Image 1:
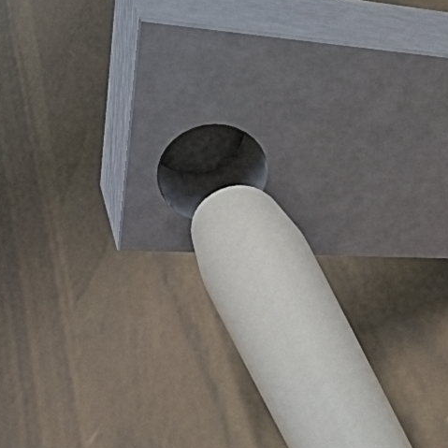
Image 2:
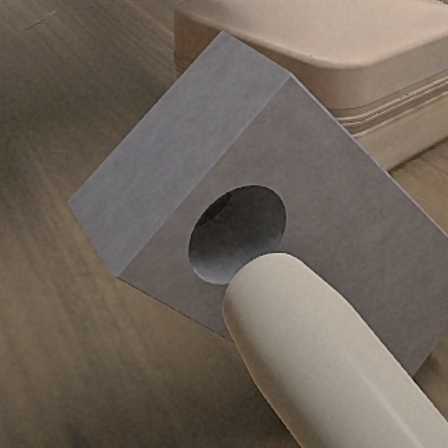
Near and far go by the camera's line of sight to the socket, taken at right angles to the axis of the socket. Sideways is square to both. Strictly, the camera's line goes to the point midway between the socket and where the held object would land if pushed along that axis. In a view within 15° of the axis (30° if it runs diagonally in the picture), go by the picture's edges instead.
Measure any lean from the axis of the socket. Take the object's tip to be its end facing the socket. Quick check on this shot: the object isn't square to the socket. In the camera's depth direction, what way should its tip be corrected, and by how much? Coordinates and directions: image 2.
Away from the camera, 4.9°
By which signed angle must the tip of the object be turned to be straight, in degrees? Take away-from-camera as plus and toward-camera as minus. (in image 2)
+4.9°
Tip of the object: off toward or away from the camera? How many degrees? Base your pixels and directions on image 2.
Toward, 4.9°
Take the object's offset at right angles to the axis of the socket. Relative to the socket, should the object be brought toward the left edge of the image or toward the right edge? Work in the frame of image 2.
It should be brought toward the right edge.
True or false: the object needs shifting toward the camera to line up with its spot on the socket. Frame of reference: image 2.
True
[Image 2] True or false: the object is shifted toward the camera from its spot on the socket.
False
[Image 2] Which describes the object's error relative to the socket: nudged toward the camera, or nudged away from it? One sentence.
It's nudged away from the camera.
